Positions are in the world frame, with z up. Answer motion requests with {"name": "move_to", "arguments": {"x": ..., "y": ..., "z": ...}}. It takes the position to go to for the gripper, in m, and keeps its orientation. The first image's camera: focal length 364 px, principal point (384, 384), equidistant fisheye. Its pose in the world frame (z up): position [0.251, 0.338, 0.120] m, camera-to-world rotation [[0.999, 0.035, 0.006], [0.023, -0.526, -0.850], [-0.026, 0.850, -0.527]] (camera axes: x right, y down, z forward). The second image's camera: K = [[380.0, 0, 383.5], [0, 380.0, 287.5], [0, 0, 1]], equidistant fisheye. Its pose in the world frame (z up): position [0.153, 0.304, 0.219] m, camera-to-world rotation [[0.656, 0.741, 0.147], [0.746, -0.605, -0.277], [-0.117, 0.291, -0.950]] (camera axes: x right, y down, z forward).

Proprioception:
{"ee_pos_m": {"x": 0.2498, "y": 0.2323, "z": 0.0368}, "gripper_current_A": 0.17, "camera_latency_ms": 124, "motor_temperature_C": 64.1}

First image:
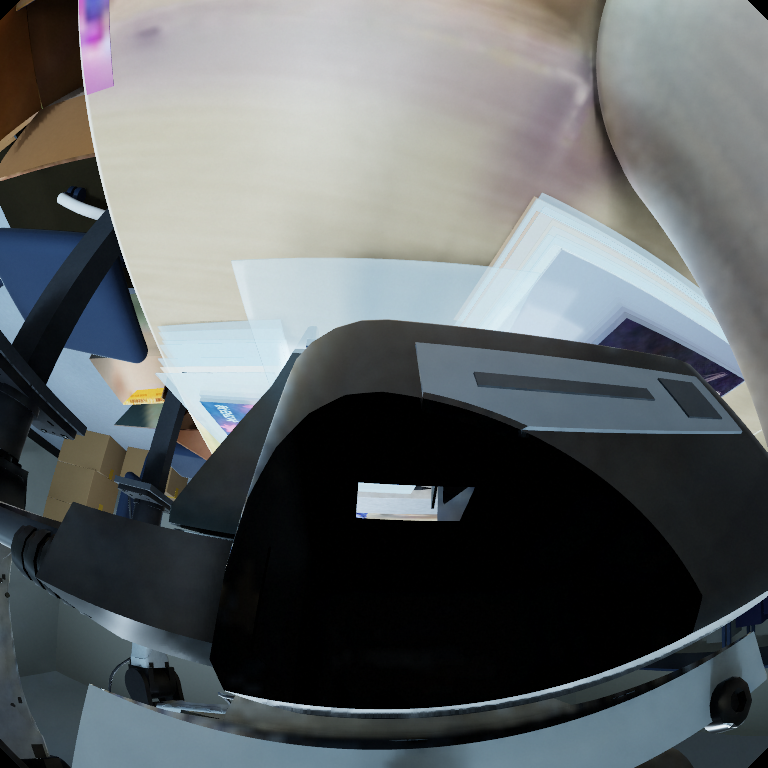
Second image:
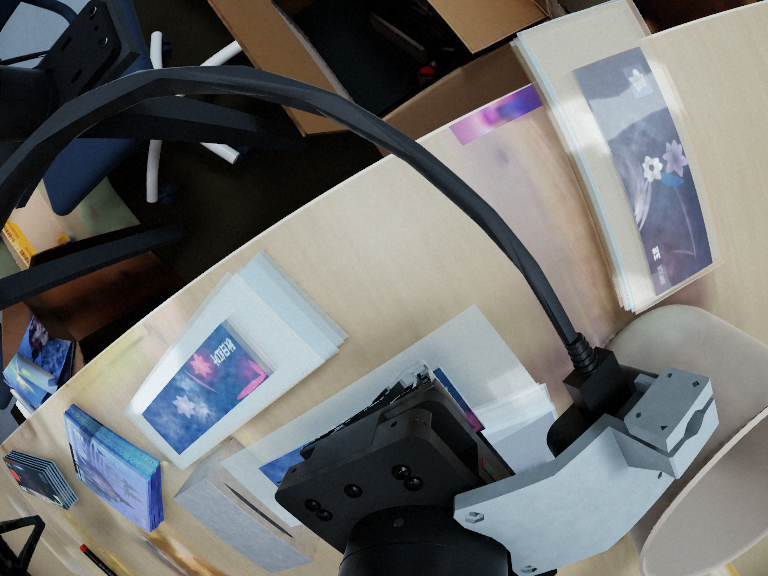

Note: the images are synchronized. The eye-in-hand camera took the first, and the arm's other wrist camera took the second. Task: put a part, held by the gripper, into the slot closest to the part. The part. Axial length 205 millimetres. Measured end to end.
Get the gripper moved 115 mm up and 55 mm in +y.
{"name": "move_to", "arguments": {"x": 0.2498, "y": 0.2873, "z": 0.1518}}
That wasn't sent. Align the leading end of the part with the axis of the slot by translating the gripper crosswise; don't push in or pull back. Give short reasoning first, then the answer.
Now at {"x": 0.2498, "y": 0.2323, "z": 0.0368}
Move by {"x": 0.0191, "y": 0.0000, "z": -0.0117}
x: 0.2498 + 0.0191 = 0.2689
y: 0.2323 + 0.0000 = 0.2323
z: 0.0368 - 0.0117 = 0.0251
Answer: {"name": "move_to", "arguments": {"x": 0.2689, "y": 0.2323, "z": 0.0251}}
